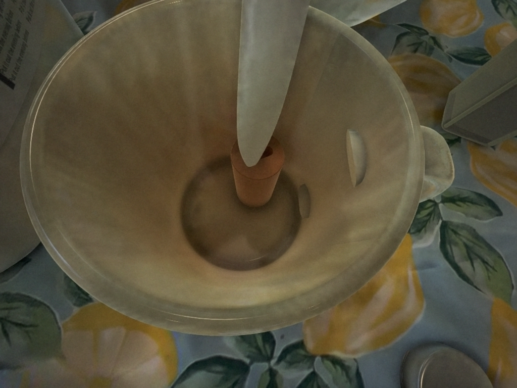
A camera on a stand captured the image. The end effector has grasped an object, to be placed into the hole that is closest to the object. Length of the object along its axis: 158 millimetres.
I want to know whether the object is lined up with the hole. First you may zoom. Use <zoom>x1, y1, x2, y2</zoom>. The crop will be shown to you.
<zoom>160, 40, 360, 240</zoom>
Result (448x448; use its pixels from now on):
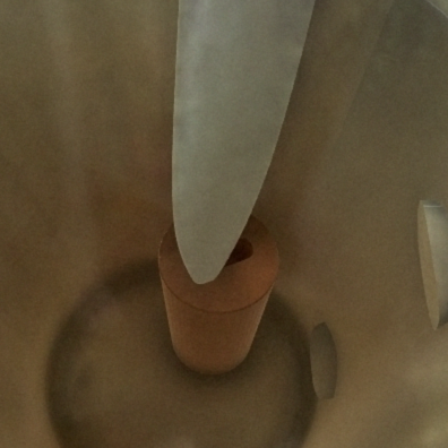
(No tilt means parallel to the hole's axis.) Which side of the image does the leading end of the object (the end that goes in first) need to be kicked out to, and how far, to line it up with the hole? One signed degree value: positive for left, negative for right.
-3.9°
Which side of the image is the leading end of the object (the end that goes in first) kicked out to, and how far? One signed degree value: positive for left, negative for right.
3.9°
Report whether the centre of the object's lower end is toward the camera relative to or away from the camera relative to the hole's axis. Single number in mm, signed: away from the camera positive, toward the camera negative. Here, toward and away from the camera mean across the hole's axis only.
-9.6
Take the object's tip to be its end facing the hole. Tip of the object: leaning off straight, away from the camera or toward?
Toward
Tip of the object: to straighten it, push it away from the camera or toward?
Away
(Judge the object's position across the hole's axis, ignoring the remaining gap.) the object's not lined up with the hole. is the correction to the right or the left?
to the right
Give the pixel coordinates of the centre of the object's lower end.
[202, 280]
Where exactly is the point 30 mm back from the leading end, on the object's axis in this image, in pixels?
[226, 126]
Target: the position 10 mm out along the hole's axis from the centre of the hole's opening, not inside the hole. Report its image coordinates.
[221, 227]
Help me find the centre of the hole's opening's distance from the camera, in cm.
8.8 cm
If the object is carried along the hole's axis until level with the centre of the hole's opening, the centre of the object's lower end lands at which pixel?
[202, 301]
